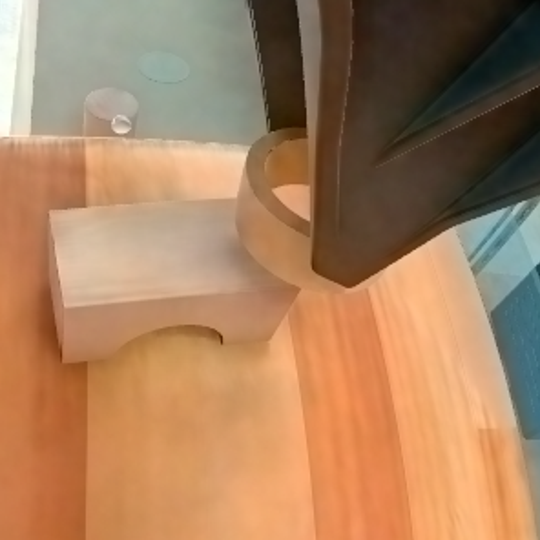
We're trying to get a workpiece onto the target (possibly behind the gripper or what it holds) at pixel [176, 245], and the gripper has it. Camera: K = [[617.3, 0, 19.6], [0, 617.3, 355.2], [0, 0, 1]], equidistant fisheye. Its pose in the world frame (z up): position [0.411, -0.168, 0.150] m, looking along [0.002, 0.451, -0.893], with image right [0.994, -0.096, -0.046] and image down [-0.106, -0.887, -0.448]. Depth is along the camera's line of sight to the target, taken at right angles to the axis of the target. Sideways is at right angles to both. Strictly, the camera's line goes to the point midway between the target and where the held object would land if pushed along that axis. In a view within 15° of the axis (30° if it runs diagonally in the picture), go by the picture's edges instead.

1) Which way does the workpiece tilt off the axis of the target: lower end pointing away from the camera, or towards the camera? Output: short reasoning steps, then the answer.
Lower end at [314, 228]
10 mm back along its center line: [325, 198]
If it were straight, that would be at [328, 201]
The difference has a component of 1.8 px away from the camera
At about 2.95 px/mm, that's 1.8 / 2.95 = 0.6 mm
Its back end leans asin(0.6 / 10) = 3° that way, so its lower end points towards the camera
Answer: Towards

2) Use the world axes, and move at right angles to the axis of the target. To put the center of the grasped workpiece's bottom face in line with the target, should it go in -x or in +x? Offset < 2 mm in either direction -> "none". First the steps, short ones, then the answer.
Move right ≈ -29.4 mm, along [0.82, -0.57, 0.00]
Move away from the camera ≈ -12.8 mm, along [0.57, 0.82, 0.00]
x: -29.4 × 0.82 + -12.8 × 0.57 = -31.4 mm
Answer: -x

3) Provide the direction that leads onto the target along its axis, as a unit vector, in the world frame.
[0.00, 0.00, -1.00]

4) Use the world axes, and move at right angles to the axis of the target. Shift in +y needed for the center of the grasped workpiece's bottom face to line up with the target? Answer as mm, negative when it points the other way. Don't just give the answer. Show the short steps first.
Move right ≈ -29.4 mm, along [0.82, -0.57, 0.00]
Move away from the camera ≈ -12.8 mm, along [0.57, 0.82, 0.00]
y: -29.4 × -0.57 + -12.8 × 0.82 = 6.3 mm
Answer: 6.3

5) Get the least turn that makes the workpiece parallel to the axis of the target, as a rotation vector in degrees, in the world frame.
[6, 2, 0]

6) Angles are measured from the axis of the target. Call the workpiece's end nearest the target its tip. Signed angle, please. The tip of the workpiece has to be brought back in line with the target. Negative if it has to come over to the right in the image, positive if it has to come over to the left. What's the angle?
5°

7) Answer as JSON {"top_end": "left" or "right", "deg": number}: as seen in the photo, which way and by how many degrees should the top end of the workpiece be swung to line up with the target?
{"top_end": "right", "deg": 5}

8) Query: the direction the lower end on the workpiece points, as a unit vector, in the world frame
[0.04, -0.10, -0.99]

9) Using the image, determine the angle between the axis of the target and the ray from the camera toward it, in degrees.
38°

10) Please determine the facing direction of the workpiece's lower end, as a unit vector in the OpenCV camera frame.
[0.10, 0.53, 0.84]

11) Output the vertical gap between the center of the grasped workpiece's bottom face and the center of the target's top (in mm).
11.7 mm

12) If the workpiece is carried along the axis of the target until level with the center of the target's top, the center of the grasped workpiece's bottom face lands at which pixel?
[298, 256]
